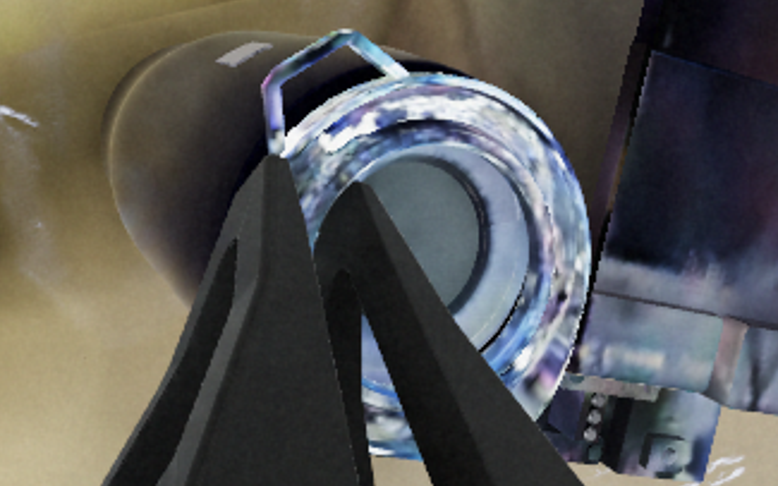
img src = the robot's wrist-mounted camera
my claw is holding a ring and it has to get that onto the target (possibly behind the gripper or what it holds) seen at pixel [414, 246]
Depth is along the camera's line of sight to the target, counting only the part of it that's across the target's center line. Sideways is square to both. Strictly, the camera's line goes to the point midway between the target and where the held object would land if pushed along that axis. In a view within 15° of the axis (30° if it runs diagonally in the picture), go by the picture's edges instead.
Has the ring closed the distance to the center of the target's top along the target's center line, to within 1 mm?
No
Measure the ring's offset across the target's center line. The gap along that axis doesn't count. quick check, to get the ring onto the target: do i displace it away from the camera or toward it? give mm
away from the camera, 5.5 mm
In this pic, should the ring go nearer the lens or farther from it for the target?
Farther
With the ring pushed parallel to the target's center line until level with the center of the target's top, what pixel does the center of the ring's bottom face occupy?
(387, 244)
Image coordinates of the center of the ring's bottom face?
(406, 254)
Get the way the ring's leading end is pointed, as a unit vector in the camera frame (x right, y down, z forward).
[-0.30, -0.10, 0.95]
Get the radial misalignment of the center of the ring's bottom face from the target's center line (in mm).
5.8 mm
